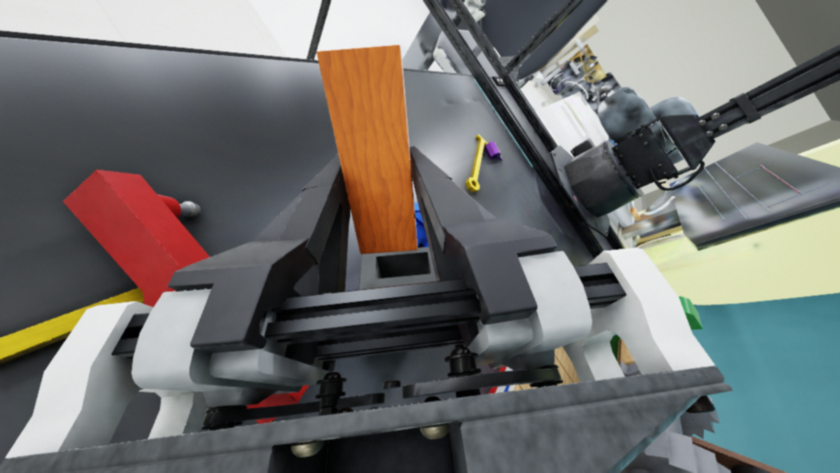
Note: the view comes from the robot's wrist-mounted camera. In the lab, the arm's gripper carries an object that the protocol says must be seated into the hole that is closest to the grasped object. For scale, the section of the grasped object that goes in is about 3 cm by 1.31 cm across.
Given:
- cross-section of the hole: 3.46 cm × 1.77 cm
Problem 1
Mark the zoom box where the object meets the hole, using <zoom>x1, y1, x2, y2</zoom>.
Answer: <zoom>240, 50, 590, 400</zoom>
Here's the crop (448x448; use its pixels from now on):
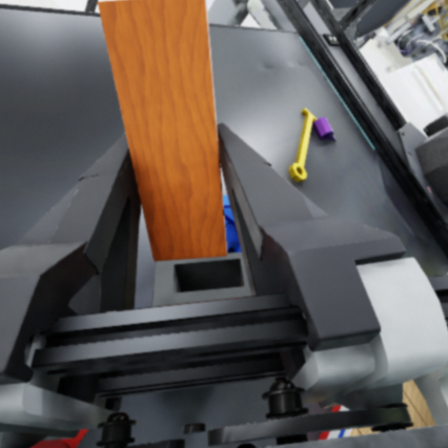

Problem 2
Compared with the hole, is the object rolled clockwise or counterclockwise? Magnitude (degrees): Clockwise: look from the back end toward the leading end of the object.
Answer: Clockwise, 3°

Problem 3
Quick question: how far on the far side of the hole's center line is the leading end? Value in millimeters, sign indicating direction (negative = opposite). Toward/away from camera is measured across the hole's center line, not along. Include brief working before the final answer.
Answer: Leading end at (191, 254), hole at (208, 275)
Gap along the axis ≈ 26.1 mm
Pushed straight in, it lands at (197, 289)
Its miss has a component of 12.5 px toward the camera
Scale that way ≈ 1.65 px/mm
Offset = 12.5 / 1.65 = 7.6 mm
So: -7.6

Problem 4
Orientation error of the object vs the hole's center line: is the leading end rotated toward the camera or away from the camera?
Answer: Toward
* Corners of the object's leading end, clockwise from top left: (158, 251), (226, 246), (227, 257), (153, 262)
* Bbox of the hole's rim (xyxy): [172, 258, 244, 293]
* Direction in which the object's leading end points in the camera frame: [0.07, 0.90, 0.42]
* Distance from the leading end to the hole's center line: 9.6 mm
